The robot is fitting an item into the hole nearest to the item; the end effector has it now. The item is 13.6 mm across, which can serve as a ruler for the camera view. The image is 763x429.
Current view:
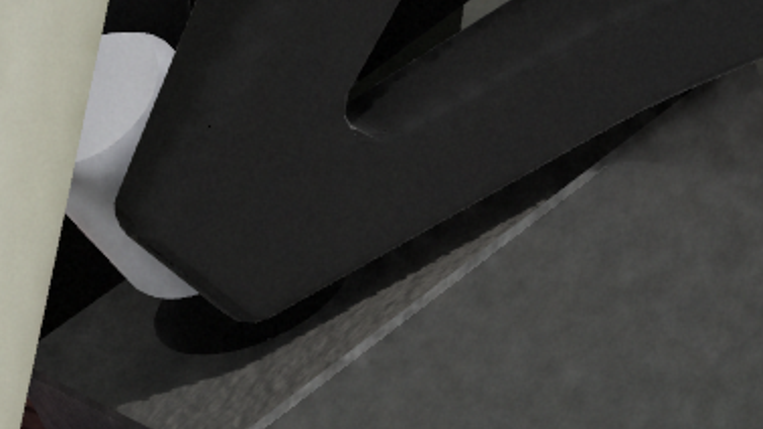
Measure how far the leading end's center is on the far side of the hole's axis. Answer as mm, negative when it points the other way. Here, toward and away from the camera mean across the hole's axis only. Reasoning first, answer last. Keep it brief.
Leading end at (200, 218), hole at (252, 290)
Gap along the axis ≈ 7.8 mm
Pushed straight in, it lands at (241, 307)
Its miss has a component of 10.8 px closer to the camera
Scale that way ≈ 6.56 px/mm
Offset = 10.8 / 6.56 = 1.6 mm
Final answer: -1.6

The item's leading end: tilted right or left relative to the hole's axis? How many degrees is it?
13 deg right

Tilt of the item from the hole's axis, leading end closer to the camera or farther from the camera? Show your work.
If it were straight, the item would be seen about 64° from end-on
It's seen about 49° from end-on
Its back end leans 64 - 49 = 15° closer to the camera, so its leading end points farther from the camera
Final answer: farther
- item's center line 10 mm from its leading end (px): (123, 136)
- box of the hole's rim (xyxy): [154, 229, 350, 354]
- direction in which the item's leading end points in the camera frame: [0.42, 0.53, 0.74]
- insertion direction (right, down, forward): [0.31, 0.79, 0.52]
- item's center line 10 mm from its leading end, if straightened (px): (145, 99)
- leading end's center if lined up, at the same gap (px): (211, 202)
